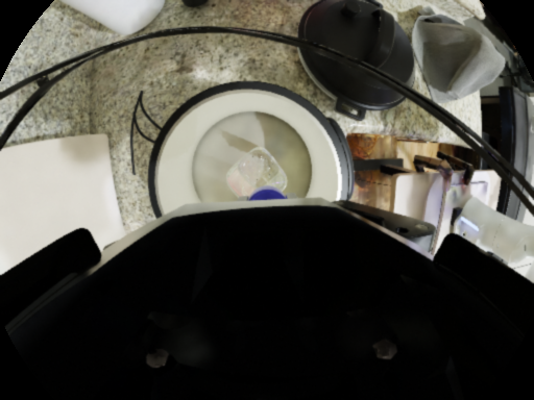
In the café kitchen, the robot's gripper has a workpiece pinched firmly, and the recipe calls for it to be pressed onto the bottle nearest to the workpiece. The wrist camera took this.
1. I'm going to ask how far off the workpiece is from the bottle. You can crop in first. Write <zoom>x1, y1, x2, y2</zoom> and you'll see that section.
<zoom>200, 140, 310, 250</zoom>
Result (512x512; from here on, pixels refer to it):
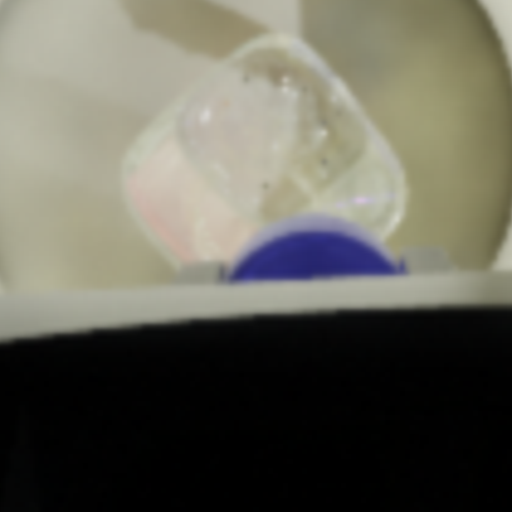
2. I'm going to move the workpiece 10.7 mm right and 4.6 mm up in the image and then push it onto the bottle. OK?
No. That move goes the wrong way. Swing the workpiece's back end 5° down in the image, pivoting on its leading end. Shift the workpiece 10.7 mm left and 4.6 mm up in the image. Then push it straight on.
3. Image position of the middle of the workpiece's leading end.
(313, 304)
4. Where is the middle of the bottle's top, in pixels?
(256, 230)
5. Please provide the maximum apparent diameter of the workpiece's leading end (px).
185 px
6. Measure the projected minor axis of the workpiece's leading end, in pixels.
178 px
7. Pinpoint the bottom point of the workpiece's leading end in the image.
(313, 392)
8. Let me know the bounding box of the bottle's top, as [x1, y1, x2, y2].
[193, 169, 319, 290]
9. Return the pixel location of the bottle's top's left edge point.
(193, 231)
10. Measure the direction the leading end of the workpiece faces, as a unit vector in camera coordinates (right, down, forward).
[-0.01, -0.20, 0.98]
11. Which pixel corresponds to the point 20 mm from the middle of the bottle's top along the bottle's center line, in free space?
(252, 256)
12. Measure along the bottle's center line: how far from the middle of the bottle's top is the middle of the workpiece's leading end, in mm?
Unclear from nearly end-on: probably 22 to 42 mm. A side view would help.
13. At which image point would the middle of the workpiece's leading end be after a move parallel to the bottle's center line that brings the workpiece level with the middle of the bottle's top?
(309, 252)
